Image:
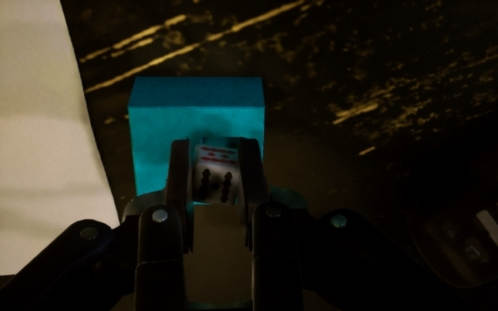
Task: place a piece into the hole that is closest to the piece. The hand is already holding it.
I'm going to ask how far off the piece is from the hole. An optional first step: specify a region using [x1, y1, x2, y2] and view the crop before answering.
[140, 110, 280, 250]
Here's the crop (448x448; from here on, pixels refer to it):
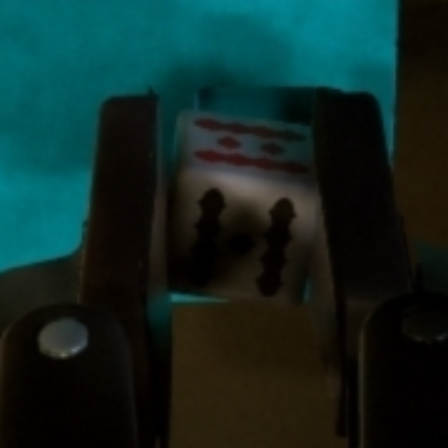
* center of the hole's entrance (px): [270, 150]
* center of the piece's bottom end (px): [238, 174]
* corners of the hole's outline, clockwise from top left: [193, 87], [347, 87], [344, 210], [197, 210]
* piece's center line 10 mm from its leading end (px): [239, 217]
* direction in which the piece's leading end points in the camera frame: [-0.06, -0.47, 0.88]
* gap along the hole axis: 8.3 mm
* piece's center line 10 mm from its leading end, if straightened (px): [237, 225]
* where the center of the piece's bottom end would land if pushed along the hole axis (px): [239, 134]

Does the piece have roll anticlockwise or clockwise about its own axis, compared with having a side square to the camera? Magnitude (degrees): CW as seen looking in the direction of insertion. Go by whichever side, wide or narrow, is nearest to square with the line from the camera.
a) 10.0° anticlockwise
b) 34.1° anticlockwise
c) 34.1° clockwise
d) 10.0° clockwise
d

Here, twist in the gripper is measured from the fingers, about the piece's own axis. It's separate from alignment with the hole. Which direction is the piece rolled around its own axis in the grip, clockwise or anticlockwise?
clockwise

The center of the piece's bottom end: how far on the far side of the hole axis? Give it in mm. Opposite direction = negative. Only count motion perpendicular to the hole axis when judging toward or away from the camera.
-2.2

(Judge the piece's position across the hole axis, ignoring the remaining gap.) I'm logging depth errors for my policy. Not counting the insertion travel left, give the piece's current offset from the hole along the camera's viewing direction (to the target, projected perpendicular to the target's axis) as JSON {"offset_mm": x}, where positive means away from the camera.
{"offset_mm": -2.2}

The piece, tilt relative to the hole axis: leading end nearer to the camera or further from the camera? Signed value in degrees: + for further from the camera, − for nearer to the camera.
6.1

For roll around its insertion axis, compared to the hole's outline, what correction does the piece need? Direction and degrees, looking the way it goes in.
Counterclockwise 9.8°

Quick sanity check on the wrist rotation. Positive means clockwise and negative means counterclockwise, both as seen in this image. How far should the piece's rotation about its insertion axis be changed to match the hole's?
-9.8°
